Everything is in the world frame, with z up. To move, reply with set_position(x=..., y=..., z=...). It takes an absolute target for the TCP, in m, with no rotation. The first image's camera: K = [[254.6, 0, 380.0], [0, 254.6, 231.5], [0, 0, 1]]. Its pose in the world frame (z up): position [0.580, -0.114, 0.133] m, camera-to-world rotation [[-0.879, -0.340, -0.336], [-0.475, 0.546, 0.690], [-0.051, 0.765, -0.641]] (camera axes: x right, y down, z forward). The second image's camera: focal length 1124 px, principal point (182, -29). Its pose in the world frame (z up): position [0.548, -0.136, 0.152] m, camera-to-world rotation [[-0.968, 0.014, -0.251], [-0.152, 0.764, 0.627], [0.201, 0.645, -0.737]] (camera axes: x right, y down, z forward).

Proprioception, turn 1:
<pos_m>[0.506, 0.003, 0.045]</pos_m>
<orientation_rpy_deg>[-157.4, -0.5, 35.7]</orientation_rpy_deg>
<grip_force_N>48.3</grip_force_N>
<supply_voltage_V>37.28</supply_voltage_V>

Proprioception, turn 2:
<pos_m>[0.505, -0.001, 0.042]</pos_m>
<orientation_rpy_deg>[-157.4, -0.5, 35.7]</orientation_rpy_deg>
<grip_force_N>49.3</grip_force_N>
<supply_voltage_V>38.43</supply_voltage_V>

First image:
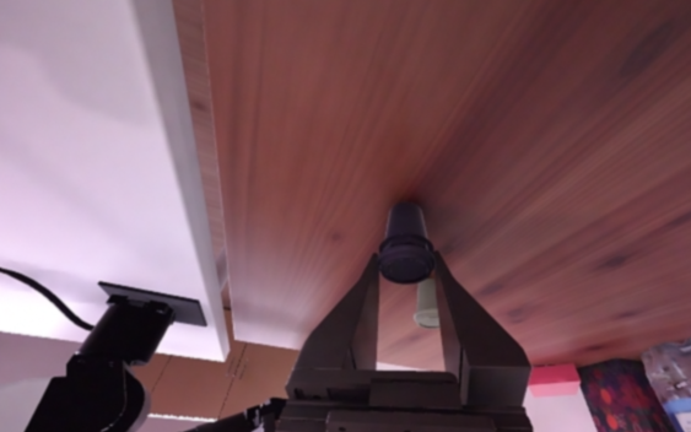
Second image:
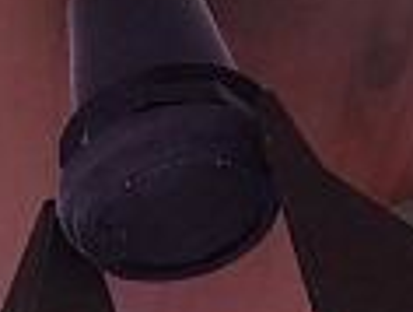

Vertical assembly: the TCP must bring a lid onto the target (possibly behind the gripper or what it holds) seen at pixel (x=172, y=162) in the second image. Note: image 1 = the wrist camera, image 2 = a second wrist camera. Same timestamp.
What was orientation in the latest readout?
[-157.4, -0.5, 35.7]
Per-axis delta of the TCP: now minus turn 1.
[-0.001, -0.004, -0.003]
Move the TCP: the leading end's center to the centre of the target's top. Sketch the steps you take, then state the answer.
Now at [0.505, -0.001, 0.042]
Move by [-0.001, 0.002, -0.006]
x: 0.505 - 0.001 = 0.504
y: -0.001 + 0.002 = 0.001
z: 0.042 - 0.006 = 0.036
Answer: set_position(x=0.504, y=0.001, z=0.036)
